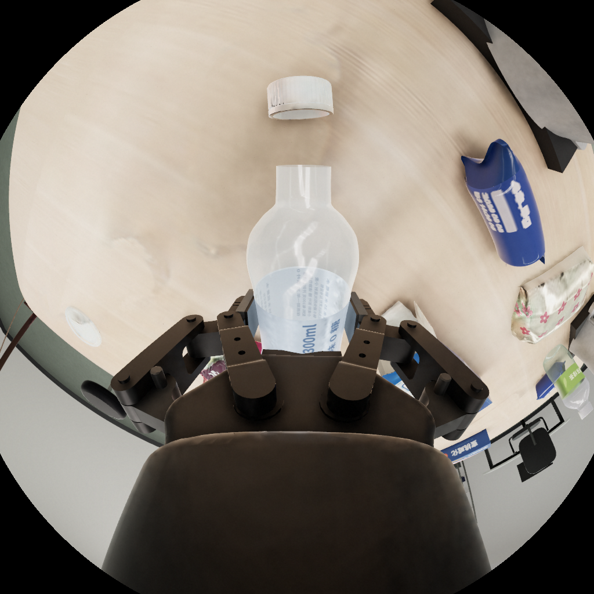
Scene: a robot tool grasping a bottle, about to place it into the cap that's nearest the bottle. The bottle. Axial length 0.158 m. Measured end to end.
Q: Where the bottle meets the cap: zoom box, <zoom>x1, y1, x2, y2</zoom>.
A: <zoom>140, 0, 450, 310</zoom>
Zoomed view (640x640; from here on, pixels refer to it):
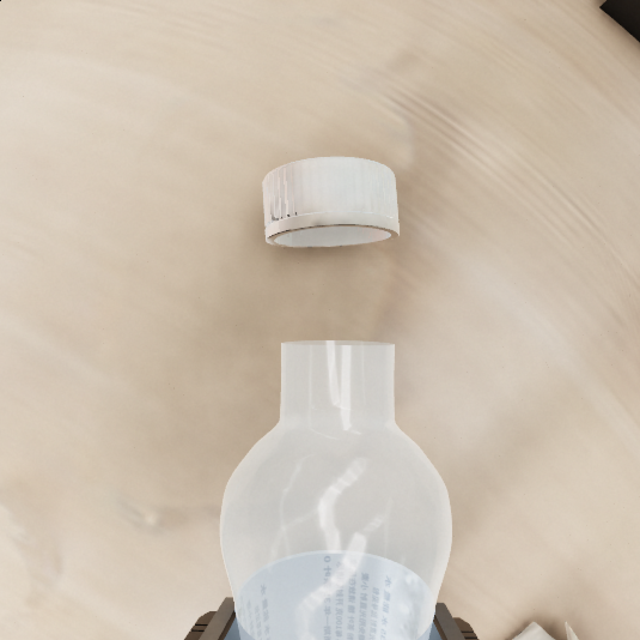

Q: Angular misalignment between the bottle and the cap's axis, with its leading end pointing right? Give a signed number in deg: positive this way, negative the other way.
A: 3

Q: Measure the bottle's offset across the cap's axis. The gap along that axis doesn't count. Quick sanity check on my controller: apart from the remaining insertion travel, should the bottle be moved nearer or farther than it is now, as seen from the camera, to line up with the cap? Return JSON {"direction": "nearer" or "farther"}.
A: {"direction": "farther"}

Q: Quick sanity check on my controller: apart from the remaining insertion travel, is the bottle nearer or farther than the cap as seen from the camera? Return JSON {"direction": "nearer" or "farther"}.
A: {"direction": "nearer"}
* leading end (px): [337, 342]
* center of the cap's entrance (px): [332, 237]
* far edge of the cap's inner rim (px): [333, 245]
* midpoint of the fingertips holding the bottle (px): [334, 630]
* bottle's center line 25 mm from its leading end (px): [337, 444]
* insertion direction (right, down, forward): [-0.06, -0.82, -0.57]
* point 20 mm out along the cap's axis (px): [337, 314]
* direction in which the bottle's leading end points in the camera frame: [0.00, -0.82, -0.57]
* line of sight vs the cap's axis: 80 deg
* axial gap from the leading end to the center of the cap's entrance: 26.9 mm
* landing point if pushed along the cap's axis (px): [331, 230]
